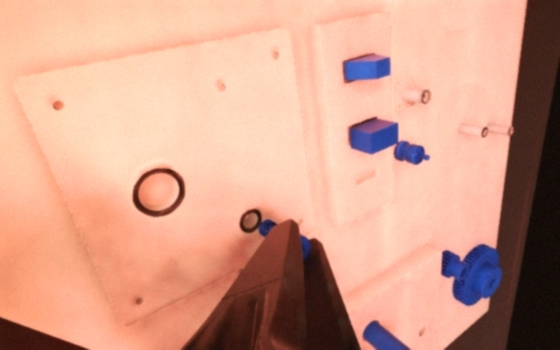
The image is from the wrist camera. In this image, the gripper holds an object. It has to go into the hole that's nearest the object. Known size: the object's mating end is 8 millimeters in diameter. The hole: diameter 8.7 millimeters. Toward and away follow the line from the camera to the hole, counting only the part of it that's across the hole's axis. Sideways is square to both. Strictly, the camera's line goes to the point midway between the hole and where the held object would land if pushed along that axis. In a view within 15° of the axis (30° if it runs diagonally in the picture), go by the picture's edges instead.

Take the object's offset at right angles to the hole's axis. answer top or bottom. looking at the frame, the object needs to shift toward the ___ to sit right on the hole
bottom
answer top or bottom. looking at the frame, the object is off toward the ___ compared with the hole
top
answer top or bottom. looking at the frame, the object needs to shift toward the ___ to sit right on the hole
bottom
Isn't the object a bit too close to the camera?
Yes
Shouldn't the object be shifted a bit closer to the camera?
No
